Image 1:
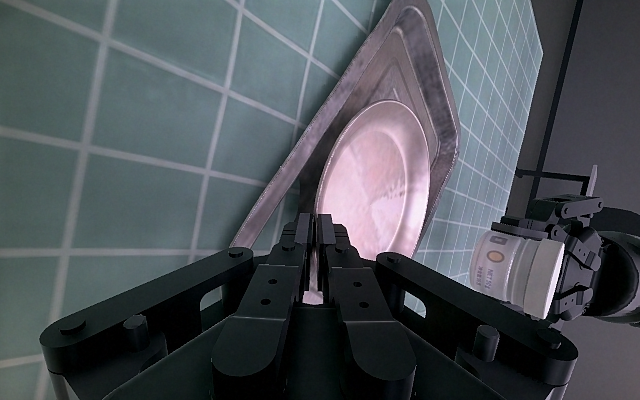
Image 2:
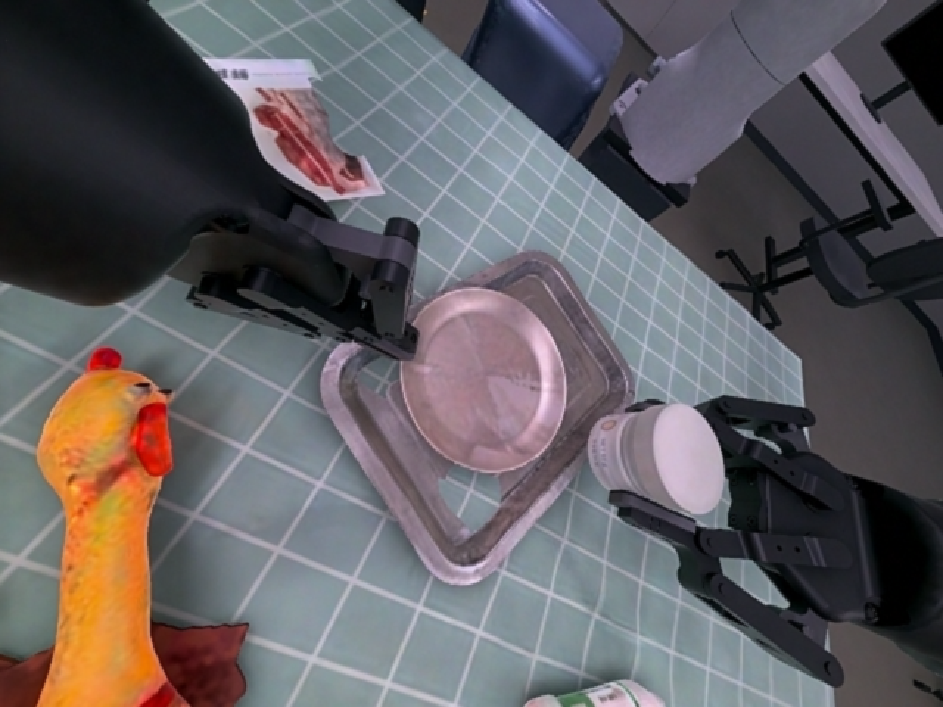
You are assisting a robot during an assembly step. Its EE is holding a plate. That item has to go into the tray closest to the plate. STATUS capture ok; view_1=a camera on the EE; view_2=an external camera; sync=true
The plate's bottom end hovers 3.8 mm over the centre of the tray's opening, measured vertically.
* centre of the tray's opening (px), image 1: [385, 193]
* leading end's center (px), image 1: [369, 204]
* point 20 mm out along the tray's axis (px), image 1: [409, 198]
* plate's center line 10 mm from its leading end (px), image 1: [382, 207]
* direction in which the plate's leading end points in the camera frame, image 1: [-0.74, -0.18, 0.65]
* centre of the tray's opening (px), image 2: [512, 381]
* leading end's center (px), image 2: [486, 376]
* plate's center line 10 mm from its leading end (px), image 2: [492, 373]
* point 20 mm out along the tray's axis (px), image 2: [526, 376]
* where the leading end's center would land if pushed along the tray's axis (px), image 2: [484, 377]
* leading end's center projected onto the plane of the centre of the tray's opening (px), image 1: [365, 203]
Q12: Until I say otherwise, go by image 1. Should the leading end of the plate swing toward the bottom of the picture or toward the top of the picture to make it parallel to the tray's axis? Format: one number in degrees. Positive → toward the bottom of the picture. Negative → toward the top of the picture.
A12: -1
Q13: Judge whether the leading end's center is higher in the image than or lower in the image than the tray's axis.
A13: lower
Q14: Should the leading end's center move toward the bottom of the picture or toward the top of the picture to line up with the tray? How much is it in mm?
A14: up, 10.7 mm
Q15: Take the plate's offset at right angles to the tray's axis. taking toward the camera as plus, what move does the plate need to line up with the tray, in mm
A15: -23.8 mm
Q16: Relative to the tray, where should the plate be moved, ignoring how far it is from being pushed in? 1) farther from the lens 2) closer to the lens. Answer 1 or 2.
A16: 1
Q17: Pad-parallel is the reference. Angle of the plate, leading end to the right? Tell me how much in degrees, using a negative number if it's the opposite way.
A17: -47
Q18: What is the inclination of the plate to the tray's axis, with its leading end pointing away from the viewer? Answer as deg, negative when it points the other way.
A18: -1
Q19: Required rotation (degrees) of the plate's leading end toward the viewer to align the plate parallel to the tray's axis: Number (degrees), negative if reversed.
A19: -1
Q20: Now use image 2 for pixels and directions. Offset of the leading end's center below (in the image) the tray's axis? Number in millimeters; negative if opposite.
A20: -11.1
